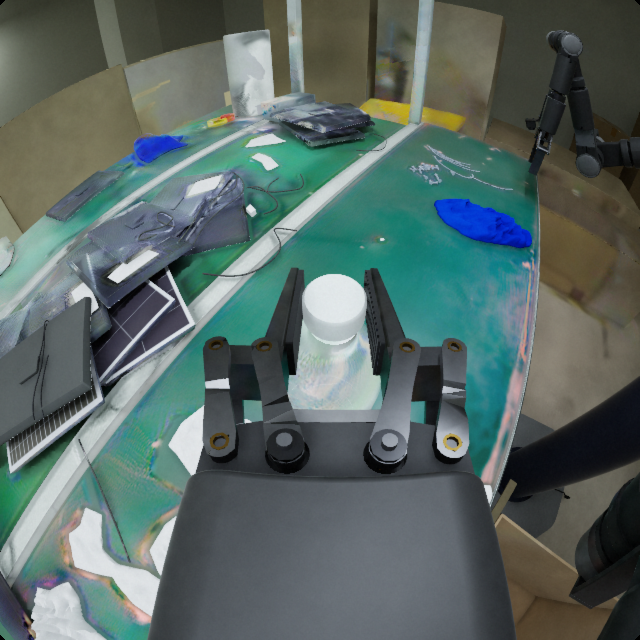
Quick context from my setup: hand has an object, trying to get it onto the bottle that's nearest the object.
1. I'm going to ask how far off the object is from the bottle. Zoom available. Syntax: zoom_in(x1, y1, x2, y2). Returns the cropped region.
zoom_in(270, 260, 370, 360)
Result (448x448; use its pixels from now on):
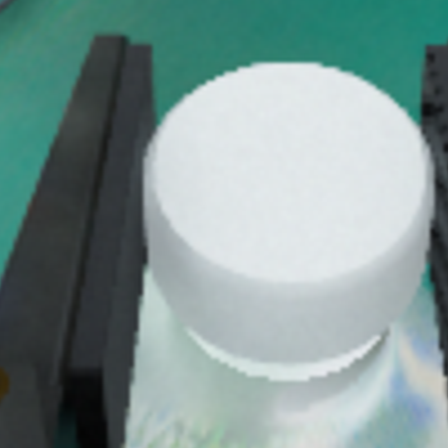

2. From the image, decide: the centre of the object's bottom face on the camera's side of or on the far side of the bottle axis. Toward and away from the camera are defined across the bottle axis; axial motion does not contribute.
camera's side

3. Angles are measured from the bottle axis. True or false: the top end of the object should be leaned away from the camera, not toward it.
True

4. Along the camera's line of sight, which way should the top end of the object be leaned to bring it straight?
Away from the camera

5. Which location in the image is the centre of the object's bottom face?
(286, 244)

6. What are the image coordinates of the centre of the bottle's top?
(285, 285)

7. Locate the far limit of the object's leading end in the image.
(290, 133)

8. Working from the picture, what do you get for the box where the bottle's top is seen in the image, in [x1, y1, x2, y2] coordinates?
[176, 199, 395, 380]

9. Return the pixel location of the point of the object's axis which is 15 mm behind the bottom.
(289, 175)

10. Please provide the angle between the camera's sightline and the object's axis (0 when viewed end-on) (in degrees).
33°

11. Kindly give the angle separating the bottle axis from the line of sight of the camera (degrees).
35°

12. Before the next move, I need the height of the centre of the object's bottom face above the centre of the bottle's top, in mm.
12.2 mm

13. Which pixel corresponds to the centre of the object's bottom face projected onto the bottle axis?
(287, 231)

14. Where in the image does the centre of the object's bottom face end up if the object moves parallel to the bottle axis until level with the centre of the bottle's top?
(284, 298)
